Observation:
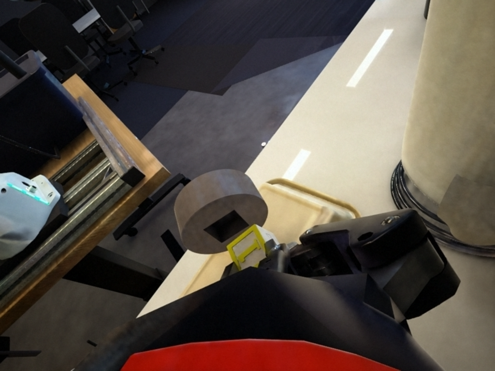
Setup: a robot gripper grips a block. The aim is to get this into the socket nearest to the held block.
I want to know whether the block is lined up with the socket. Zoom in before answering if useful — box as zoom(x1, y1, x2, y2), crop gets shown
zoom(180, 140, 320, 280)
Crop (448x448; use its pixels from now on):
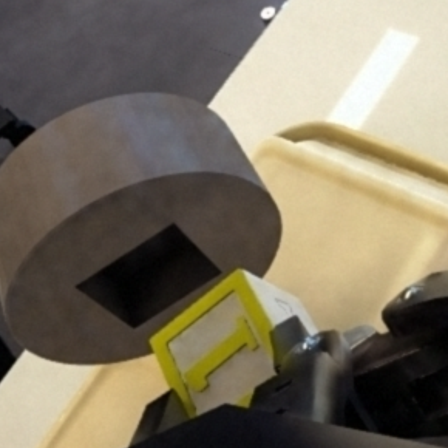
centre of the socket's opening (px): [152, 279]
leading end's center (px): [227, 317]
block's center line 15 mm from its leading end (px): [253, 368]
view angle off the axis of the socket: 56°
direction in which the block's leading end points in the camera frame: [-0.41, -0.67, 0.62]
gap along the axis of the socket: 26 mm
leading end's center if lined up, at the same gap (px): [185, 357]
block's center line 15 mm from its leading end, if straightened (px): [251, 368]
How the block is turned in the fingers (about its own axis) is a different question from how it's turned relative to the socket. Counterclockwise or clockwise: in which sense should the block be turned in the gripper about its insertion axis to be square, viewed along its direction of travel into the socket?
Clockwise
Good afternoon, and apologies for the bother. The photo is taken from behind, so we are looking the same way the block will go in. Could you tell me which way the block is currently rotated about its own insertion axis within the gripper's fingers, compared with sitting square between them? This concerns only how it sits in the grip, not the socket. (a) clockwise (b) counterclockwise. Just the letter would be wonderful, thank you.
b
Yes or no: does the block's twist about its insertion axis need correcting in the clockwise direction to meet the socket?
Yes
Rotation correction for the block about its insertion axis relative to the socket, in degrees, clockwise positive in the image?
+11
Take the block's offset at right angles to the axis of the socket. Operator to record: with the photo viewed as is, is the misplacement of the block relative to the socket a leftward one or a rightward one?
Rightward
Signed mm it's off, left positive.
-14 mm
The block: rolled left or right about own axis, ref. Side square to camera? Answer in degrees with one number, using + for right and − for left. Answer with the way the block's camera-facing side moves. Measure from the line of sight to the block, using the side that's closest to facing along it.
-21
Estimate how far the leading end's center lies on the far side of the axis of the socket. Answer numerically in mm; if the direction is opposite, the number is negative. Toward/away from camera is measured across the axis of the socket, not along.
-9
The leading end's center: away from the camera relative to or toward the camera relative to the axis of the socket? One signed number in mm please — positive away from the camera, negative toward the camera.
-9
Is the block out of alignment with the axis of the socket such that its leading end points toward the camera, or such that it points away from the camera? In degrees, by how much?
toward, 2°
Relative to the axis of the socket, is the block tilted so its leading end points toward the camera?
yes
